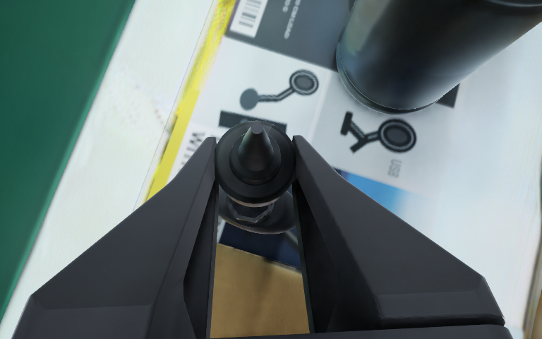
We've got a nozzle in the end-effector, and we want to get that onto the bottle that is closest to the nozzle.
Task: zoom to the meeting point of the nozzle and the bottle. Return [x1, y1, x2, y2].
[150, 90, 330, 270]
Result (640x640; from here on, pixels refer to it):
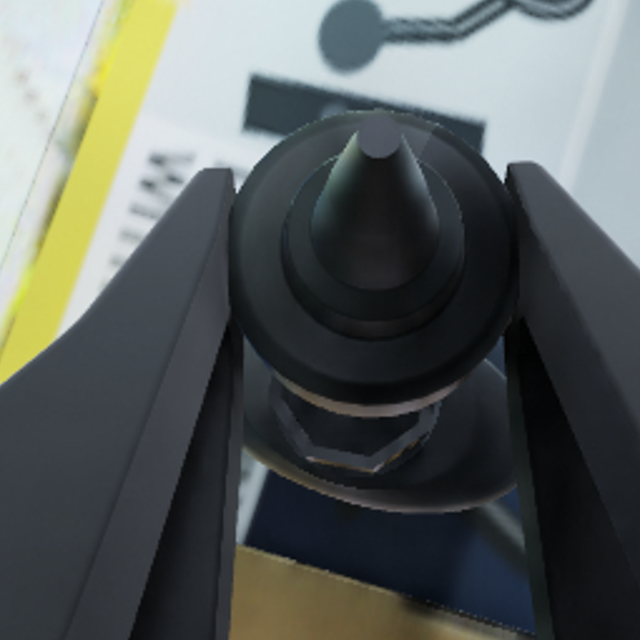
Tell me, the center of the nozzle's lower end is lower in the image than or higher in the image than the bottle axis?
Higher
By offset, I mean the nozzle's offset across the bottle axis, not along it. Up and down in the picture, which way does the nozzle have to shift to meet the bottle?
Down
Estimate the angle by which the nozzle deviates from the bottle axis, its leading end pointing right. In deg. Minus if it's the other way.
-1
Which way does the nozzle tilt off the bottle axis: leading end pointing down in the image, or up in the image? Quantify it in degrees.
1° up
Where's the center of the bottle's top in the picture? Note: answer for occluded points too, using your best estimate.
(355,381)
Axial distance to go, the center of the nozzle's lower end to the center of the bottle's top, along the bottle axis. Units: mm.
Can't tell exactly from nearly end-on: probably 24 to 41 mm. A side view would settle it.
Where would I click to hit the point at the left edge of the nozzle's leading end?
(237,281)
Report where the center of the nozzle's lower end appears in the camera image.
(372,282)
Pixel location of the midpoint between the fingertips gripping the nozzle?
(371,216)
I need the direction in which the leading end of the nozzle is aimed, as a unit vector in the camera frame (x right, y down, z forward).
[-0.05, 0.16, 0.99]
